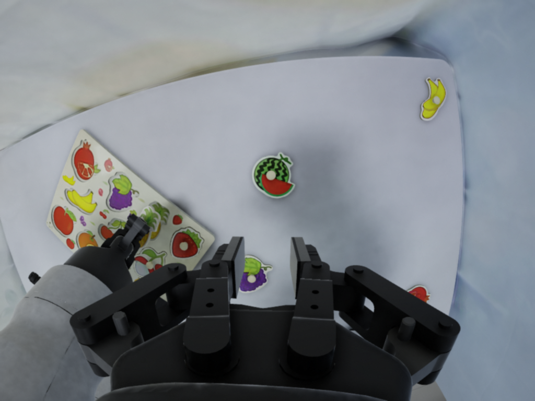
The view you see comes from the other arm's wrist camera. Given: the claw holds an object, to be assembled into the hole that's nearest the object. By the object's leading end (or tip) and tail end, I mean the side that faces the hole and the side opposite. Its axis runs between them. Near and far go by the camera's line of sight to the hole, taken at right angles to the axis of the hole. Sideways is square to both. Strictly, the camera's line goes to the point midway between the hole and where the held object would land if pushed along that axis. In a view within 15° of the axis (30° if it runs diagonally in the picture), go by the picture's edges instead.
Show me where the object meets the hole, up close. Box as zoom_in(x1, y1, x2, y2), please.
zoom_in(110, 160, 210, 260)
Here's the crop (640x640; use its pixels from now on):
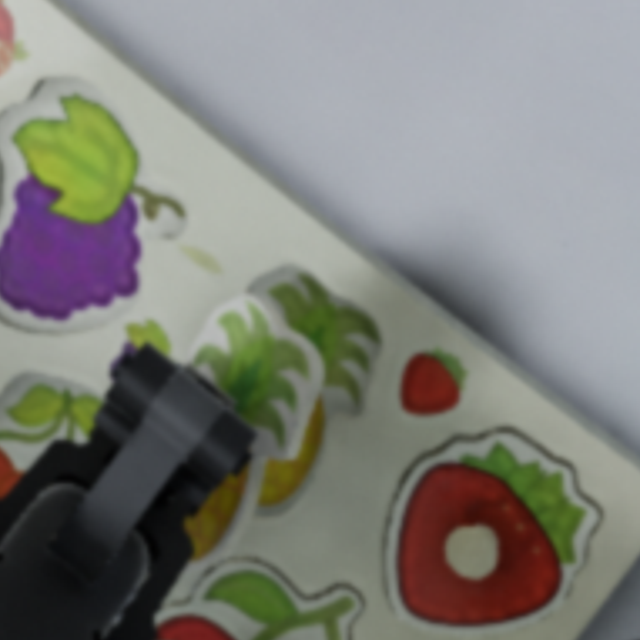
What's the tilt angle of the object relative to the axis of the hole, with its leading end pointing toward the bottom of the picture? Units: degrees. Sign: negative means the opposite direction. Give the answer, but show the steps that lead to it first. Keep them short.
Leading end at (225, 440)
10 mm back along its center line: (195, 441)
If it were straight, that would be at (205, 455)
The difference has a component of 17.3 px toward the top of the picture
At about 4.5 px/mm, that's 17.3 / 4.5 = 3.8 mm
Its tail end leans asin(3.8 / 10) = 22° that way, so its leading end points toward the bottom of the picture
=> 22
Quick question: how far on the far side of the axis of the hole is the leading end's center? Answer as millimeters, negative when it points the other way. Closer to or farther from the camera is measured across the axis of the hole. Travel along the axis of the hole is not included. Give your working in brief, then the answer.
Leading end at (225, 440), hole at (272, 398)
Gap along the axis ≈ 29.4 mm
Pushed straight in, it lands at (278, 402)
Its miss has a component of 2.8 px nearer to the camera
Scale that way ≈ 3.44 px/mm
Offset = 2.8 / 3.44 = 0.8 mm
=> -0.8
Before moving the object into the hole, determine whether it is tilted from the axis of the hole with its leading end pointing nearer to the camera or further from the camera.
nearer
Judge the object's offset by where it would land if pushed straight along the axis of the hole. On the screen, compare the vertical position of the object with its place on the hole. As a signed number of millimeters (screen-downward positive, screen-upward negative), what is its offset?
+1.8 mm
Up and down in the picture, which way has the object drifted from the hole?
Down
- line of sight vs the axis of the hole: 31 degrees
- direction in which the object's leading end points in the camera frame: [0.29, 0.08, 0.95]
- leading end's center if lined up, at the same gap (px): (218, 435)
